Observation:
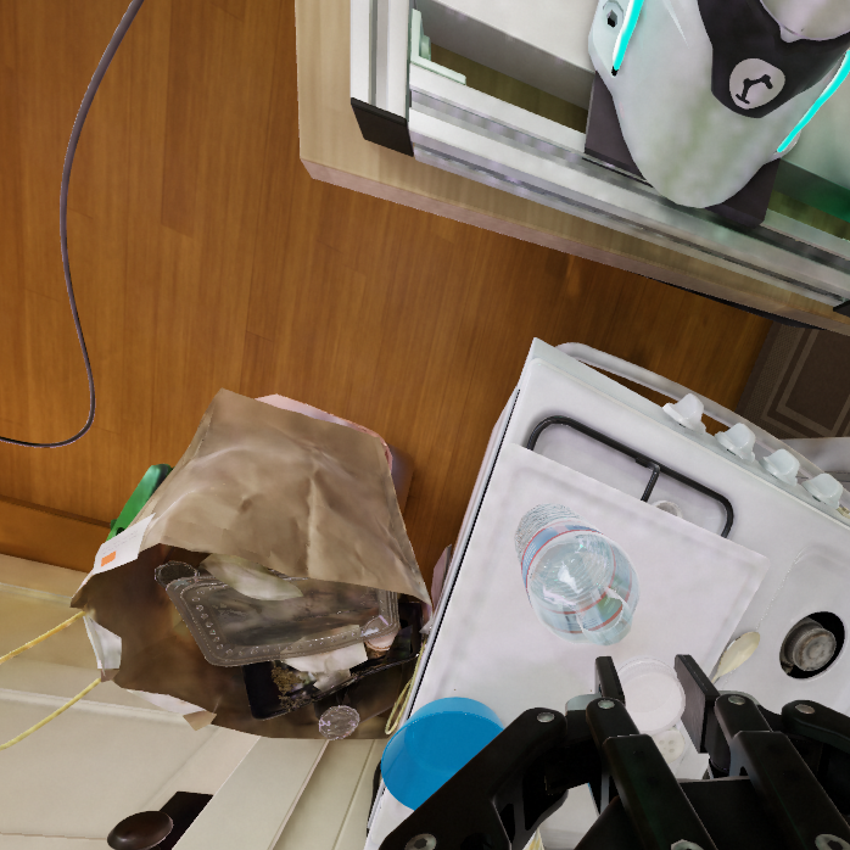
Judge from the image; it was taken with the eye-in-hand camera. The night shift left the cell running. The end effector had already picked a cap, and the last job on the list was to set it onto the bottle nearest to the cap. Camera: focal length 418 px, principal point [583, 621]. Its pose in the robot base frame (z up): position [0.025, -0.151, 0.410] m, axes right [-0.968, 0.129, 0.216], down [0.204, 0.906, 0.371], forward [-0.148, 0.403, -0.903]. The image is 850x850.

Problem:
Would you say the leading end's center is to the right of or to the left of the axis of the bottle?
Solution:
right

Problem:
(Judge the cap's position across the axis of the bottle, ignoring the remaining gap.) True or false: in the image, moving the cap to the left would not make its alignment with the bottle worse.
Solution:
True

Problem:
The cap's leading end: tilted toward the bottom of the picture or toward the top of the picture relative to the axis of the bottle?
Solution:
down

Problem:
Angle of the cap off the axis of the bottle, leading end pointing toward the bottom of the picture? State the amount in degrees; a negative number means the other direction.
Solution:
4

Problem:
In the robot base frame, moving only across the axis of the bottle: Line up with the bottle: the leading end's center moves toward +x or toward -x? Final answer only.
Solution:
+x

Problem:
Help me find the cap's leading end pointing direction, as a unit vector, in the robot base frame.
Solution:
[-0.16, 0.09, -0.98]

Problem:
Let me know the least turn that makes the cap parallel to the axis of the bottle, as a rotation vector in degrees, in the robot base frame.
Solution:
[-5, -9, 0]

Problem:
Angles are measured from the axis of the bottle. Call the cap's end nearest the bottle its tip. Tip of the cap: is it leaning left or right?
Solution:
Right.

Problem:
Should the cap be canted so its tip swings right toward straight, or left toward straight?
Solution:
Left

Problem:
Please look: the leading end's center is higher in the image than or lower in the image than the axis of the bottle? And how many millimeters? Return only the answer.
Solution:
lower, 14.1 mm

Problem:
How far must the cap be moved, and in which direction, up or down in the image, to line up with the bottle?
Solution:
14.1 mm up

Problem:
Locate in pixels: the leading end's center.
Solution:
[643, 686]

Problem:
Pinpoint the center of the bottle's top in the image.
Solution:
[607, 622]

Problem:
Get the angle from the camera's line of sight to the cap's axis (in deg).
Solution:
29°

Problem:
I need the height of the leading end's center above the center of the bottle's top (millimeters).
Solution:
35.5 mm

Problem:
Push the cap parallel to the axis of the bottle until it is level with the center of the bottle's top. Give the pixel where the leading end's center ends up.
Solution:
[617, 648]

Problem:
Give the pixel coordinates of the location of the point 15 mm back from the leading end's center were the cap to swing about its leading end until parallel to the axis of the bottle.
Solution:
[657, 707]

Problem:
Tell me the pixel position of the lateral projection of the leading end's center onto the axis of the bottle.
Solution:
[632, 656]
